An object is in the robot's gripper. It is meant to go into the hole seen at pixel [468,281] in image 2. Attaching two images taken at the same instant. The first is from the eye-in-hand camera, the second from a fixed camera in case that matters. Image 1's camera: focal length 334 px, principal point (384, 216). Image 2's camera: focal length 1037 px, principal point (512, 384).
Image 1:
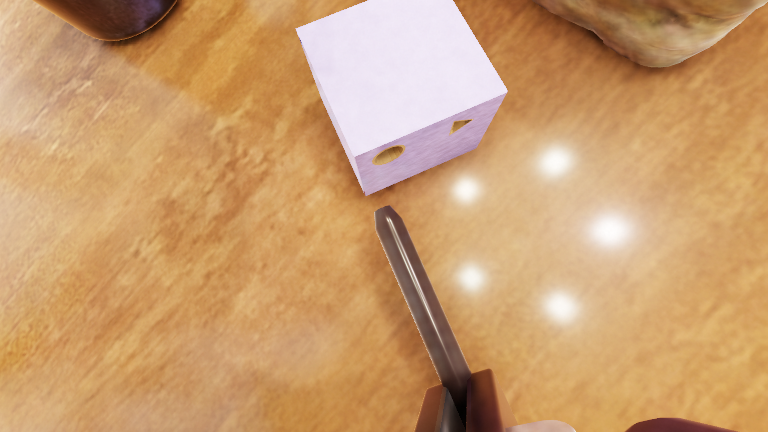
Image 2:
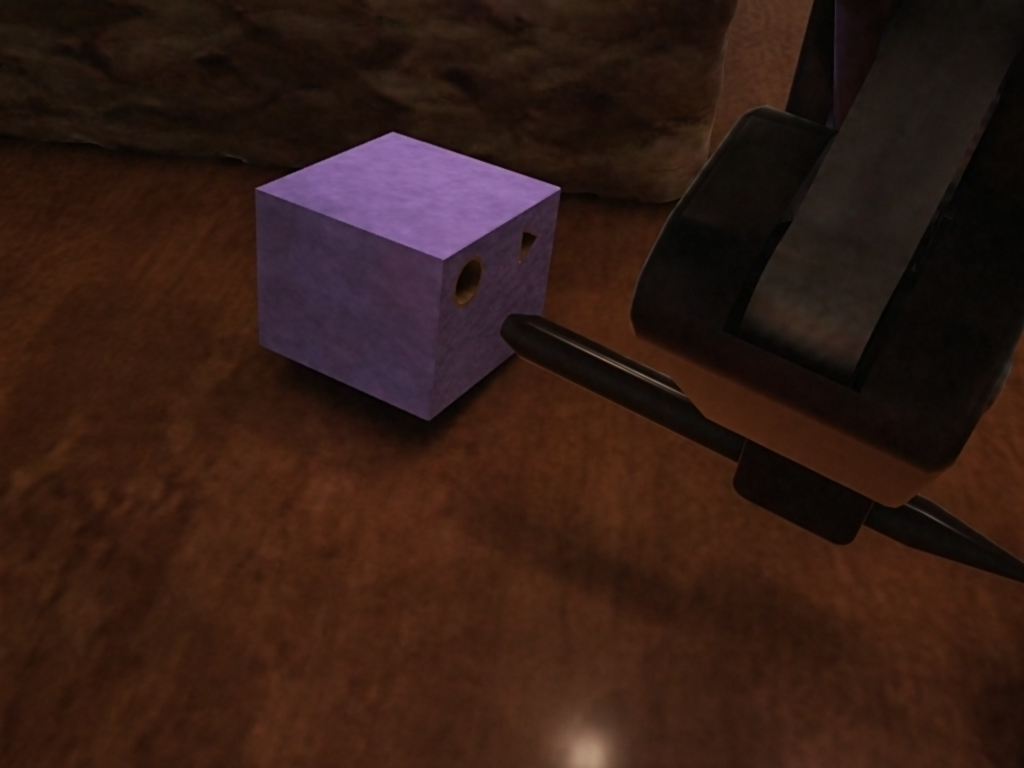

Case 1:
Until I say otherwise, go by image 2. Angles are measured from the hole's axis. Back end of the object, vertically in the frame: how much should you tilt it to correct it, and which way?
4°, up

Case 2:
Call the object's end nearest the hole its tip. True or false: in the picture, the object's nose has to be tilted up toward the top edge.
False

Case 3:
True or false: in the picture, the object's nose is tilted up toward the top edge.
True

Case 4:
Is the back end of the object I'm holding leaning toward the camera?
No.

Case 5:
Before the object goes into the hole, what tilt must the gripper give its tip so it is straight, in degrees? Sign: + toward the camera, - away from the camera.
-2°

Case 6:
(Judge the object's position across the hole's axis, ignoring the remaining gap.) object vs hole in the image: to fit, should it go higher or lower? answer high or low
high

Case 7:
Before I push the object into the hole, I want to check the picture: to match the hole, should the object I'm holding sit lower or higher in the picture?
higher

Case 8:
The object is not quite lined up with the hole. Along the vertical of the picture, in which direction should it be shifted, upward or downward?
Upward

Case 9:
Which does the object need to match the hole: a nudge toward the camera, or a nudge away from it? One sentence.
It needs a nudge away from the camera.
